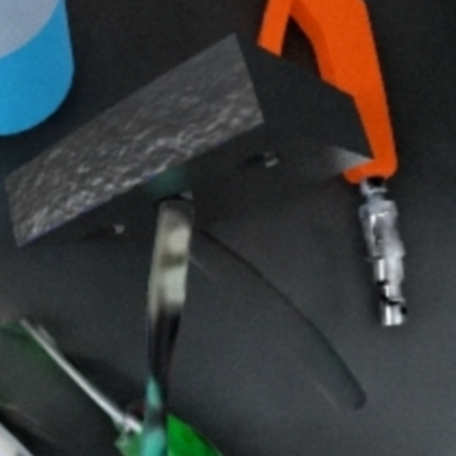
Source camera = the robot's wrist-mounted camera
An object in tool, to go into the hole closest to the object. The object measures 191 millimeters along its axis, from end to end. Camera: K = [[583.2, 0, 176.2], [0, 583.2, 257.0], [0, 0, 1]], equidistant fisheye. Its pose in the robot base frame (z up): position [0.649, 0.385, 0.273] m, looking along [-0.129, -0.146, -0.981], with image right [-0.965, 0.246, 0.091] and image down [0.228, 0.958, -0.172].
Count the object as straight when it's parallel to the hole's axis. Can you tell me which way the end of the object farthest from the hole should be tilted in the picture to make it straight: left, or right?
Right
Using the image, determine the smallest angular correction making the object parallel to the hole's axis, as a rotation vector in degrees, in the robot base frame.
[0, 0, 22]
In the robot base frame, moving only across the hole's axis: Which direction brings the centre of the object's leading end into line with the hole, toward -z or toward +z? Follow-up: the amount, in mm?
Unclear from this view: somewhere between 14.0 mm -z and 2.0 mm -z. I'd look again from closer, or from another side.
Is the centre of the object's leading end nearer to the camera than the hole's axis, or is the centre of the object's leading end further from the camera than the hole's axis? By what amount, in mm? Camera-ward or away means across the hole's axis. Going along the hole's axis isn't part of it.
Unclear from this view: probably between 14.0 mm nearer and 1.0 mm nearer. I'd look again from closer, or from another side.
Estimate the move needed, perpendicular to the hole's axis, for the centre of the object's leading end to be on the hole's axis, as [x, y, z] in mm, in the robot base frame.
[-0.9, 0.0, -10.0]
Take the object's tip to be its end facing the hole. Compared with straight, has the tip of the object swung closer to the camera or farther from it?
farther
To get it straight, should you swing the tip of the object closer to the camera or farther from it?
closer
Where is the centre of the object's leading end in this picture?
(177, 204)
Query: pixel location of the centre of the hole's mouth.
(174, 200)
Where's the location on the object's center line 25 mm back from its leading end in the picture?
(167, 279)
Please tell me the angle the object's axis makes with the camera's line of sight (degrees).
74
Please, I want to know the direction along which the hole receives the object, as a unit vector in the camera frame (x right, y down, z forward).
[-0.25, -0.96, 0.15]
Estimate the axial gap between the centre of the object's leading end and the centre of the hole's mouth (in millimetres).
4.2
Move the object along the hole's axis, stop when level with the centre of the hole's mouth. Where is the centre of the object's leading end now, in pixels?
(174, 192)
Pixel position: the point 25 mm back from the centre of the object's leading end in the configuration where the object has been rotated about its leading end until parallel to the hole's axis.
(196, 278)
